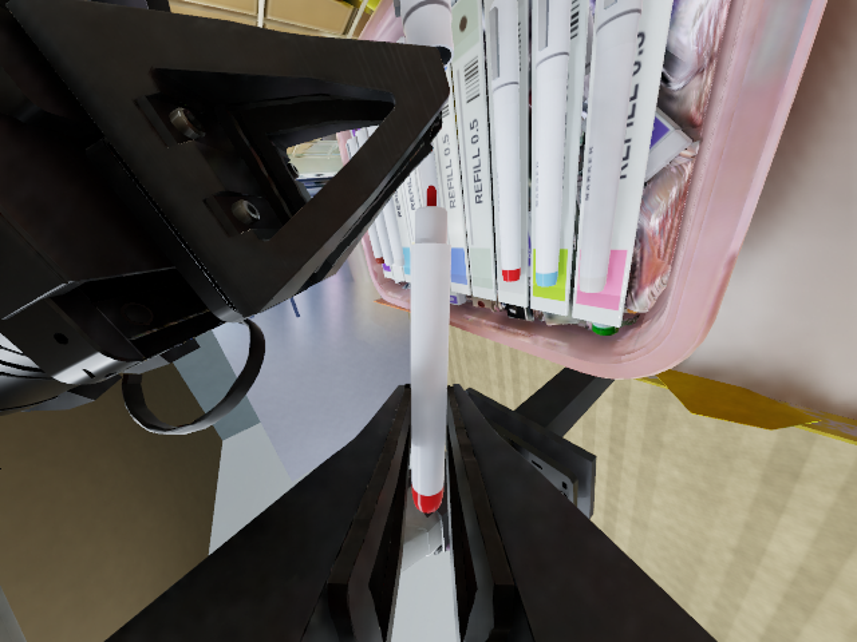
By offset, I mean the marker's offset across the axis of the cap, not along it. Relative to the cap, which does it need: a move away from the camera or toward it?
away
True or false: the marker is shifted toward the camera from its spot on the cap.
True
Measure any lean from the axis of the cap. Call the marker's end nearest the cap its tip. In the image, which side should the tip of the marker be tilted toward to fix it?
Left
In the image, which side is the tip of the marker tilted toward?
Right
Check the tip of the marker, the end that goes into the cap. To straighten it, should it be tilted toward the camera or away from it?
Toward the camera
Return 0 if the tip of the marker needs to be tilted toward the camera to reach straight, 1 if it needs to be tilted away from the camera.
0
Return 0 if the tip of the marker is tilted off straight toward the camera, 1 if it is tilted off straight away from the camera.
1
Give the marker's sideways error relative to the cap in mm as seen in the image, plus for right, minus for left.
-5.4 mm
